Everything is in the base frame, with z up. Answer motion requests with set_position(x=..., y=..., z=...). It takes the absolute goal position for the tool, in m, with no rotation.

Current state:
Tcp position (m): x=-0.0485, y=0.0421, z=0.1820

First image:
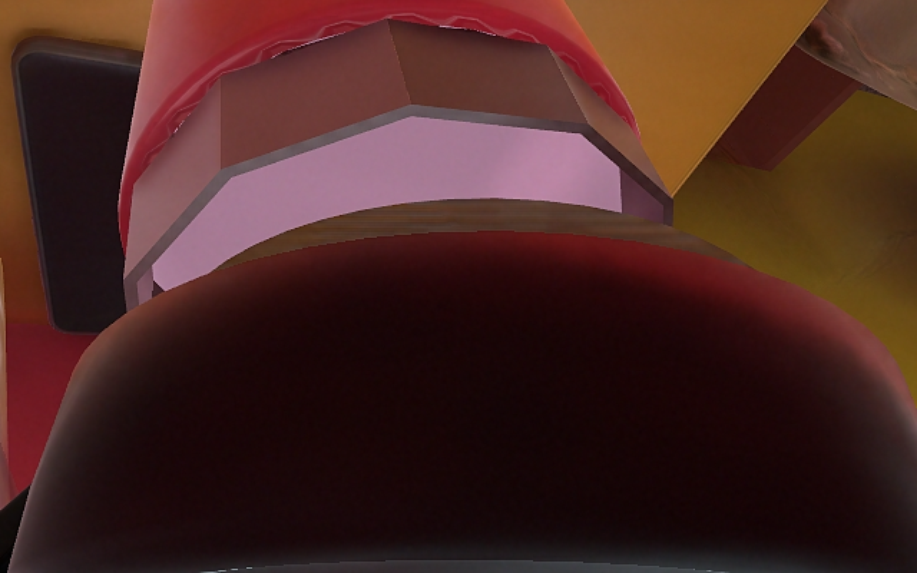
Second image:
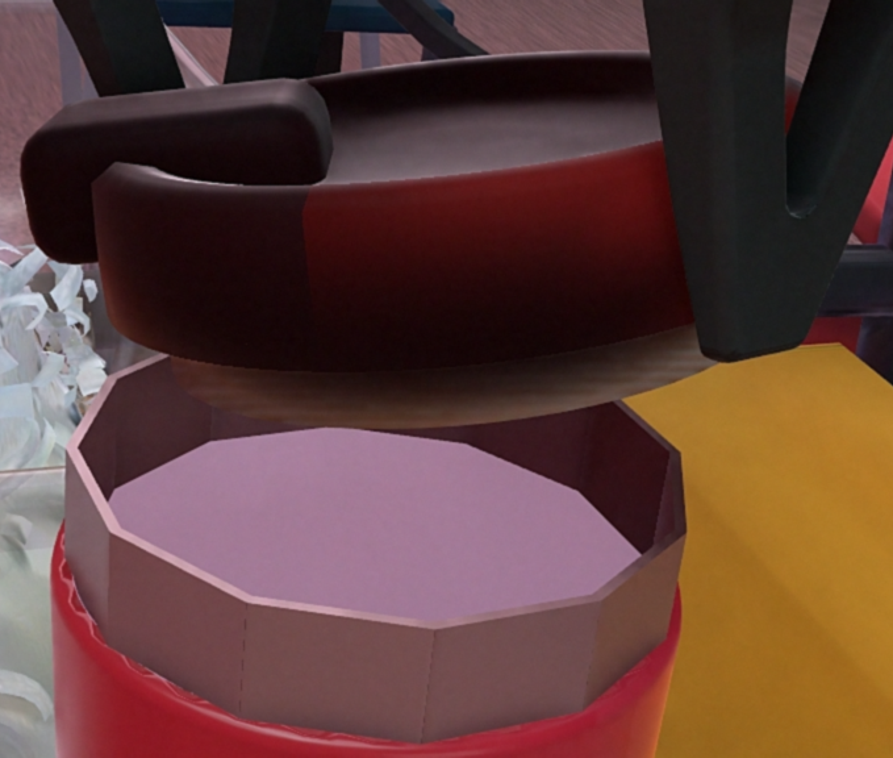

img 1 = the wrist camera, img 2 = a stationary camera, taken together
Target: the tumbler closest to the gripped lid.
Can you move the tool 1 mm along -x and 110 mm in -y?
set_position(x=-0.0495, y=-0.0679, z=0.1820)
